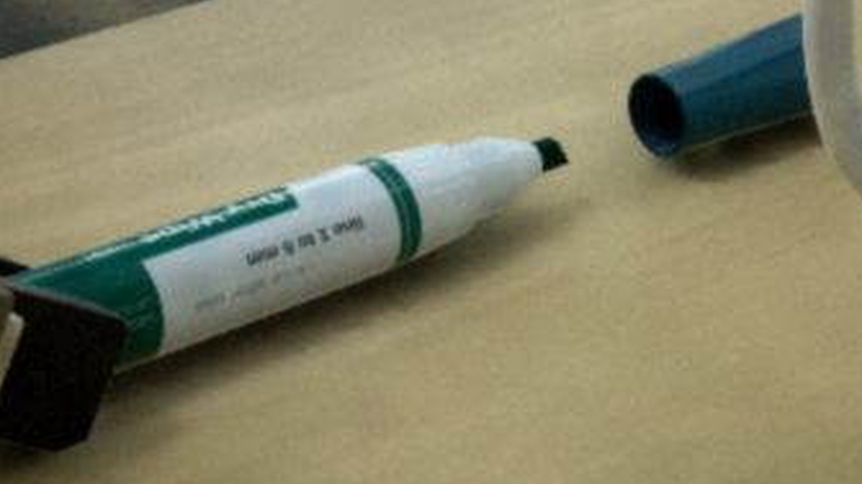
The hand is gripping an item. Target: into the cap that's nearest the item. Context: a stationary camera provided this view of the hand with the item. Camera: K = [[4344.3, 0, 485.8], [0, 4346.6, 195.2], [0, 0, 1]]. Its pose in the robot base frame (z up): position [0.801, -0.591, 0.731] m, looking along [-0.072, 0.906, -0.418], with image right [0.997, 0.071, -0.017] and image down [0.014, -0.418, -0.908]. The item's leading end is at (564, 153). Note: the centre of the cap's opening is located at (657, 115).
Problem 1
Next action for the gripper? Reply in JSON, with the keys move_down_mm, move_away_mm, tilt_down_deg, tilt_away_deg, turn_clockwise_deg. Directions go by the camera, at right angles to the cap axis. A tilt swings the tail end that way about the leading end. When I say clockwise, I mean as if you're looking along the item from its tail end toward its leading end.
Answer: {"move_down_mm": -0.7, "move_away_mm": -1.8, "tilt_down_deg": 0, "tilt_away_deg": 0, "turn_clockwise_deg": 0}

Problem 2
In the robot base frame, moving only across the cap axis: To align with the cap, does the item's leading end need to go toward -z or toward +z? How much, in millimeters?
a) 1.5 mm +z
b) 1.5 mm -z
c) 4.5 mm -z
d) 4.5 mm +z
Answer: a

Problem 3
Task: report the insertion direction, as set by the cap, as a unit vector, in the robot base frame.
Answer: [0.71, 0.70, -0.01]

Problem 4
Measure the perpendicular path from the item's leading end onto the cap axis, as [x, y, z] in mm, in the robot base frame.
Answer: [0.9, -0.9, 1.5]

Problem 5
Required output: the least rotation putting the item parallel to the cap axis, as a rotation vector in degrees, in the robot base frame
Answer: [0, 0, 0]

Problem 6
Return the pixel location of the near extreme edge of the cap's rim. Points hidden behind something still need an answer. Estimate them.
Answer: (680, 107)

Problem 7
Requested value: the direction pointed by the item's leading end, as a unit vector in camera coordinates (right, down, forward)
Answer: [0.76, -0.27, 0.60]

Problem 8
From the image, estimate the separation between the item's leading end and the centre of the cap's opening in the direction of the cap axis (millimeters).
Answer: 19.3 mm

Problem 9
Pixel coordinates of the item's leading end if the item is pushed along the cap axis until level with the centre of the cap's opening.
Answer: (651, 121)
